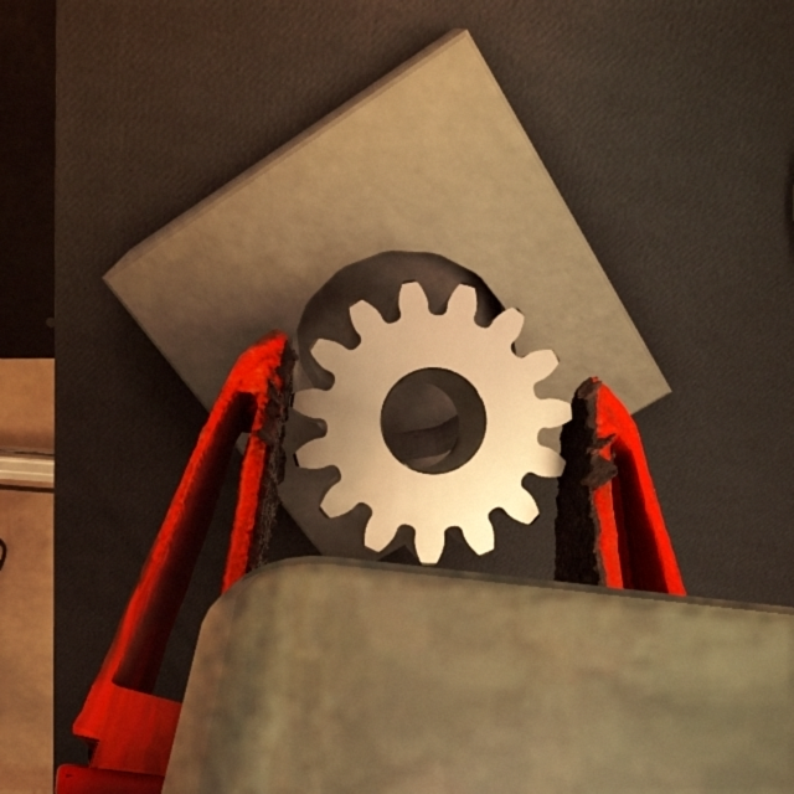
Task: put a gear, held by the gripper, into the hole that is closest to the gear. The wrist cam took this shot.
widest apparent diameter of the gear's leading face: 241 px
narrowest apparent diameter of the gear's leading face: 238 px
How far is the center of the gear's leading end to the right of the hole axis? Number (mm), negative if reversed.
0.6
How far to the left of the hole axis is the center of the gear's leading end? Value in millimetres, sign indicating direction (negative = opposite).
-0.6
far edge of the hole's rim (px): (417, 460)
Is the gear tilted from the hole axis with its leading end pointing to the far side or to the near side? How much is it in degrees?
25° to the far side
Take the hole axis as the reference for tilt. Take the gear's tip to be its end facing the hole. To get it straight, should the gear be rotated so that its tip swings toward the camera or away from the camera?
Toward the camera
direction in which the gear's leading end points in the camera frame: [-0.09, 0.05, 0.99]
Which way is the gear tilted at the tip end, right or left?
Left
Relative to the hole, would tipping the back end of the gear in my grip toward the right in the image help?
No
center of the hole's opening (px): (404, 360)
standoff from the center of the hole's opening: 34.6 mm
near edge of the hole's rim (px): (389, 250)
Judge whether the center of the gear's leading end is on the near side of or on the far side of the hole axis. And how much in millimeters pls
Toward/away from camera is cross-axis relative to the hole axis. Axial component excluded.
0.6 mm to the near side
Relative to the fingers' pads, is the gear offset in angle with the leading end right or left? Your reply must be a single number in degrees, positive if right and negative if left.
0
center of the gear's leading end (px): (415, 424)
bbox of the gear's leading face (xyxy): [294, 306, 533, 547]
